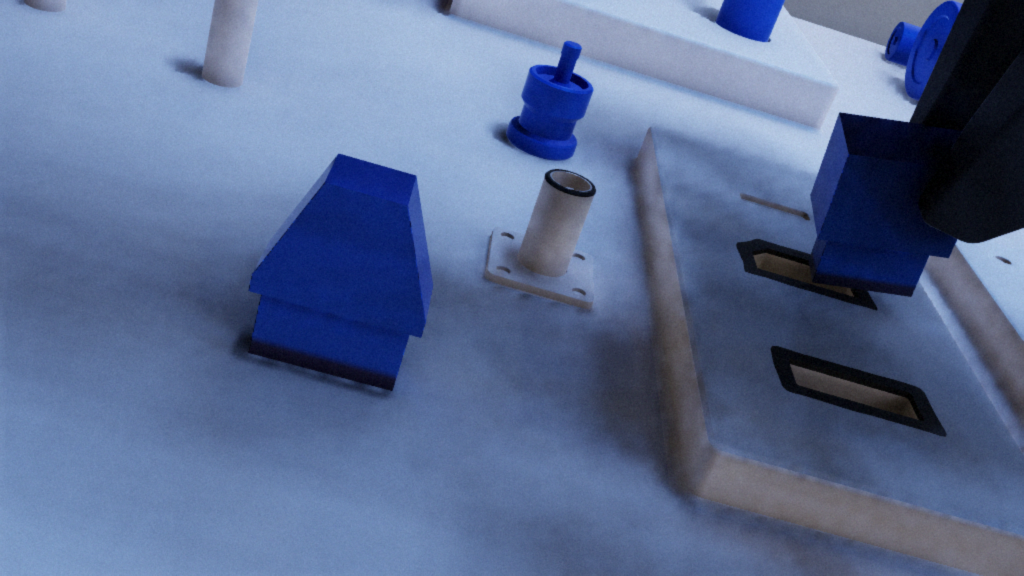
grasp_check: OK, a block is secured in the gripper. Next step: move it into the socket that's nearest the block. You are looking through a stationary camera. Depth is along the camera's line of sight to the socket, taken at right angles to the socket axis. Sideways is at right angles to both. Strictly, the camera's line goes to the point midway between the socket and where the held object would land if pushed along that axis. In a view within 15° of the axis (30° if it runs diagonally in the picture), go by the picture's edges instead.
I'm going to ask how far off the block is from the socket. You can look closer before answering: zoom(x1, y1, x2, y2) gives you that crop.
zoom(720, 50, 1020, 350)
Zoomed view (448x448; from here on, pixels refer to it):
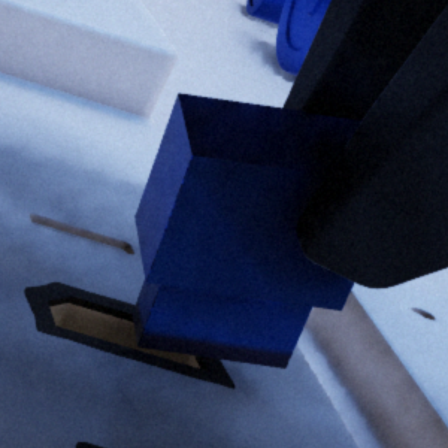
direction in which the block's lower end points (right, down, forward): [-0.10, 0.75, 0.65]
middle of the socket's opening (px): (124, 328)
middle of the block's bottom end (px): (206, 335)
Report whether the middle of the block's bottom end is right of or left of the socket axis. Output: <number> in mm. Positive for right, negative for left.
8.5
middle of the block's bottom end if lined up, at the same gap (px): (135, 306)
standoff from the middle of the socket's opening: 3.0 mm
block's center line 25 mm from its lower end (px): (280, 151)
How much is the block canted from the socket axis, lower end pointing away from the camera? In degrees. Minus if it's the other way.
15
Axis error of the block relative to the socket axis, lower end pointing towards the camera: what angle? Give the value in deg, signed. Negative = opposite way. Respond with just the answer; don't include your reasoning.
-15
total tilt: 16°
